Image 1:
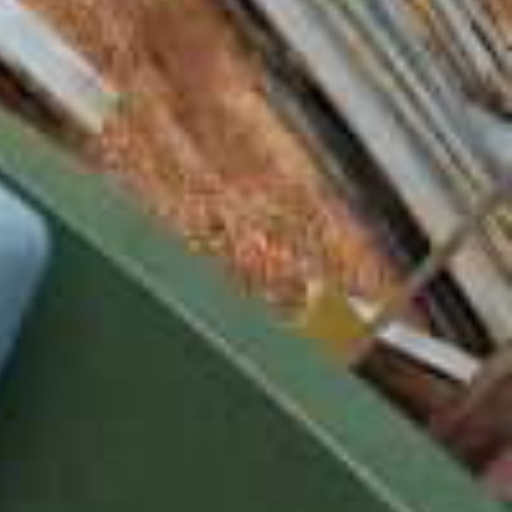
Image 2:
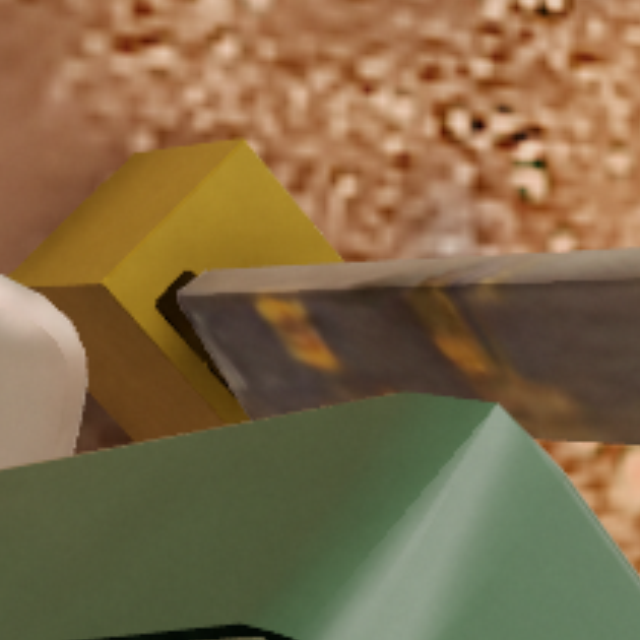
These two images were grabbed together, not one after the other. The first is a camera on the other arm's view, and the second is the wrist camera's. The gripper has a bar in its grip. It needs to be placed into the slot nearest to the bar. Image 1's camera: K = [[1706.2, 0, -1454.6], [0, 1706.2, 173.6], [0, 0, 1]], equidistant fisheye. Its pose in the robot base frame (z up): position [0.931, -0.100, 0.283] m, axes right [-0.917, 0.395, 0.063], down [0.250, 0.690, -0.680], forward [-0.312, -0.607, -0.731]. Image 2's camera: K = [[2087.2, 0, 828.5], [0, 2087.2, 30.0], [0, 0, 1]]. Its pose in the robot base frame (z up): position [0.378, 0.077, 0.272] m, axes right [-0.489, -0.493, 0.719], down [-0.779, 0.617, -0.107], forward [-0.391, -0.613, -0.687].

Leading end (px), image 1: (347, 356)
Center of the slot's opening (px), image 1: (344, 360)
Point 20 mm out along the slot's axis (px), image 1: (379, 322)
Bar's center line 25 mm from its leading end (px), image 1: (391, 310)
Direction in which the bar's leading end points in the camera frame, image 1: [-0.06, 0.66, 0.75]
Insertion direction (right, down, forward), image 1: [-0.06, 0.68, 0.73]
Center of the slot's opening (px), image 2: (222, 345)
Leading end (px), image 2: (233, 348)
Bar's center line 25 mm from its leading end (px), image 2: (337, 348)
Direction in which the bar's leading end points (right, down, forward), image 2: [-0.70, 0.11, 0.70]
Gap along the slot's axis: 1.8 mm
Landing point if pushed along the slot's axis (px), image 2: (226, 348)
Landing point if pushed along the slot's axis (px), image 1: (344, 359)
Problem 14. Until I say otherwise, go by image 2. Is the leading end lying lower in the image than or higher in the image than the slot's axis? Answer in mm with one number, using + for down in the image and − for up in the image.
0.4
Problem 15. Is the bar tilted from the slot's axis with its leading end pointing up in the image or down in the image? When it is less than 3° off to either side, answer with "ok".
ok
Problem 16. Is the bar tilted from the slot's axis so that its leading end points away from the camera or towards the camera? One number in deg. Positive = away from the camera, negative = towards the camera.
1
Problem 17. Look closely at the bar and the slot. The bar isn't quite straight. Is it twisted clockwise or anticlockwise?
clockwise
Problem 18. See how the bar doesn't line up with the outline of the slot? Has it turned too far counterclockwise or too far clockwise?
clockwise
